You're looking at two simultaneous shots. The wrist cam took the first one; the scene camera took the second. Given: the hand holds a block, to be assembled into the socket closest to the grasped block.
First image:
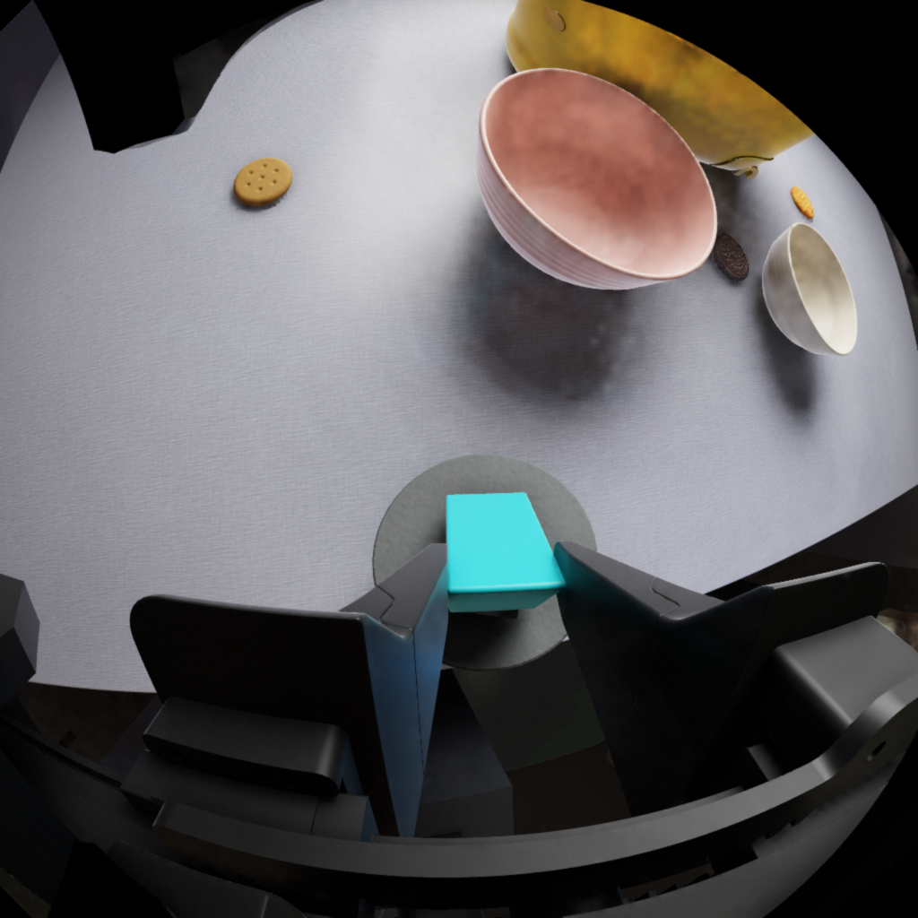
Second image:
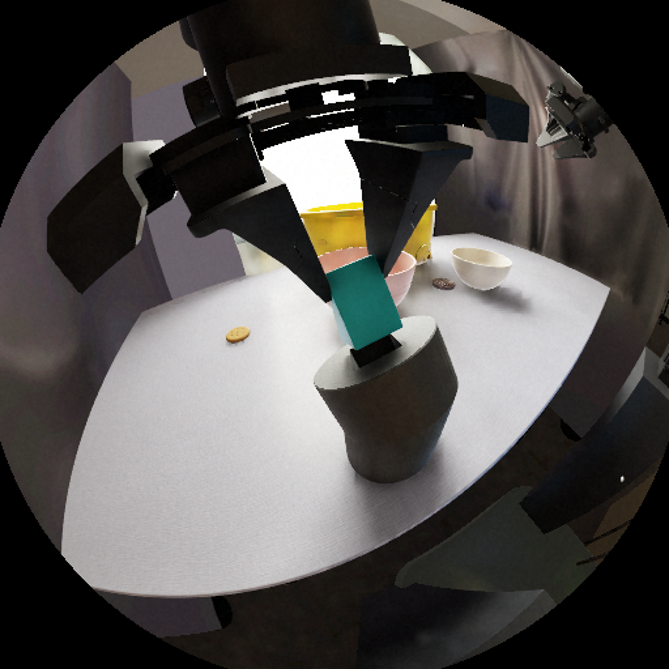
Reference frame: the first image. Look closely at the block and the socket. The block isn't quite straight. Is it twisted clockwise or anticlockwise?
anticlockwise

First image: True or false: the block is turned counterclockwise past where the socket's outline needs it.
True

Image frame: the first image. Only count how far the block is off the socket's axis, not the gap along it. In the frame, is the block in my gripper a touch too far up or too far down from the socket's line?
down

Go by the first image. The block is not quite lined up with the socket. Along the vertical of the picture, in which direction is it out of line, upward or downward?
Downward

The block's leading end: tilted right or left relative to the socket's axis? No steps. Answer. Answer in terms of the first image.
Left

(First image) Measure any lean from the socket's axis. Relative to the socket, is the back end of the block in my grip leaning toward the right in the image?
Yes

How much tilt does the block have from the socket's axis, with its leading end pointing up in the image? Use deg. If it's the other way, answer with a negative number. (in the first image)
-1

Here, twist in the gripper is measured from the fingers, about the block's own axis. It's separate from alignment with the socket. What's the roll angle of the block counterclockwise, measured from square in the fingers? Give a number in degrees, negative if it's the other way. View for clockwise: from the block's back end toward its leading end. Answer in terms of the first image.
1

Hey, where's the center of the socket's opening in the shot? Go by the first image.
[484, 555]

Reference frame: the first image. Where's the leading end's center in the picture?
[489, 551]

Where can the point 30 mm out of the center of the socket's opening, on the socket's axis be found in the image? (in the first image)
[482, 530]

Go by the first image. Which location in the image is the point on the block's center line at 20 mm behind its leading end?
[494, 533]

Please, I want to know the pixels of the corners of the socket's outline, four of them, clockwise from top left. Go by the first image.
[454, 496], [531, 506], [517, 619], [433, 606]

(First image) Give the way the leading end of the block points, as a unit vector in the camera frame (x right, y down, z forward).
[-0.01, 0.46, 0.89]

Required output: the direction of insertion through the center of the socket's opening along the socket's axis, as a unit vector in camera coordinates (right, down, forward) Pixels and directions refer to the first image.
[0.07, 0.45, 0.89]

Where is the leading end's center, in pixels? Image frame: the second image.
[369, 334]

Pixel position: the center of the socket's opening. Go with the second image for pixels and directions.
[372, 348]

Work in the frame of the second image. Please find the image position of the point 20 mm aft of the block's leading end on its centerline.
[355, 303]

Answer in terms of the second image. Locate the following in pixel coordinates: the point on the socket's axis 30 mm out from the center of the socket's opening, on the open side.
[348, 303]

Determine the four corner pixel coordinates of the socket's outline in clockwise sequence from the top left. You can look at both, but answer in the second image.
[349, 349], [386, 329], [402, 345], [353, 371]

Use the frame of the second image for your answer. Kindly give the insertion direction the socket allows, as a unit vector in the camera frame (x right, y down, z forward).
[0.48, 0.86, 0.18]

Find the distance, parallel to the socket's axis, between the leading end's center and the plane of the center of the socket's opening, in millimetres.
8.4 mm

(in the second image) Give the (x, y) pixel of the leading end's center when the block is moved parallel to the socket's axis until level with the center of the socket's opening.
[375, 346]

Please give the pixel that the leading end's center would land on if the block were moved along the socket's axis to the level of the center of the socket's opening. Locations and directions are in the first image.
[489, 557]
